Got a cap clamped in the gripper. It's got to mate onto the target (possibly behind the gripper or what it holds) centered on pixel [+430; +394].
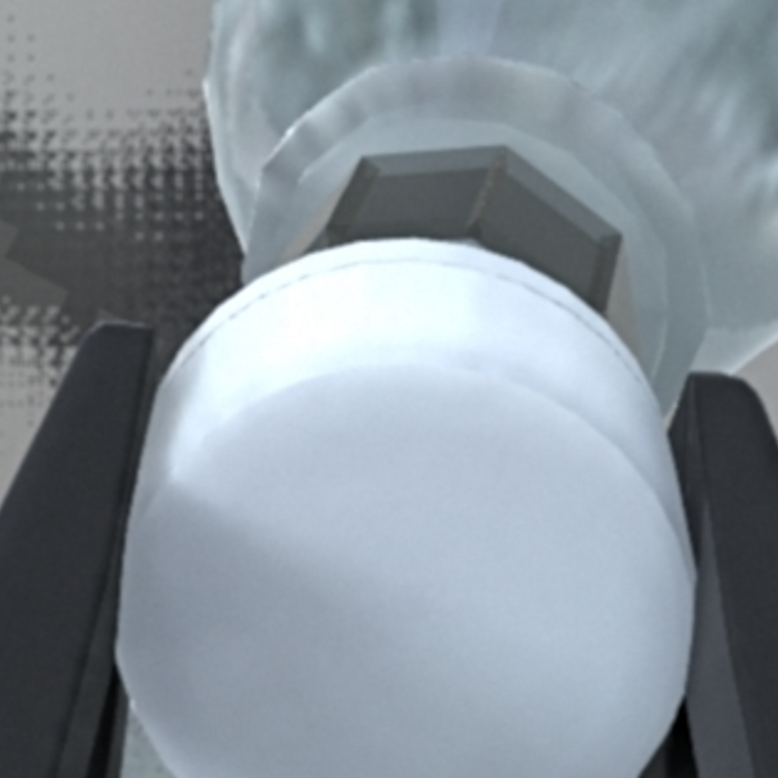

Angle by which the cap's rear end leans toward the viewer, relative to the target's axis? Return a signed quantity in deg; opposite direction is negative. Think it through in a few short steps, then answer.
Leading end at x=405, y=484
10 mm back along its center line: x=405, y=585
If it were straight, that would be at x=367, y=590
The difference has a component of 15.7 px toward the viewer
At about 17.54 px/mm, that's 15.7 / 17.54 = 0.9 mm
Its rear end leans asin(0.9 / 10) = 5° that way, so its leading end points away from the viewer
Answer: +5

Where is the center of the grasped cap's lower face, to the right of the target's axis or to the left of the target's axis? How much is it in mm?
right, 0.3 mm

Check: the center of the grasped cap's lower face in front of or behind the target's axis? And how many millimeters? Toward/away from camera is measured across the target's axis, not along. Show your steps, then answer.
Leading end at x=405, y=484, target at x=430, y=394
Gap along the axis ≈ 8.8 mm
Pushed straight on, it lands at x=433, y=404
Its miss has a component of 7.6 px away from the viewer
Scale that way ≈ 15.51 px/mm
Offset = 7.6 / 15.51 = 0.5 mm
Answer: behind, 0.5 mm
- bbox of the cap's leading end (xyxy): [140, 236, 669, 719]
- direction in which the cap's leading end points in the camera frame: [0.01, -0.21, 0.98]
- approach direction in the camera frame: [0.19, -0.25, 0.95]
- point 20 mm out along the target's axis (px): x=359, y=593
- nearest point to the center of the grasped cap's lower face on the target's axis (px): x=402, y=474
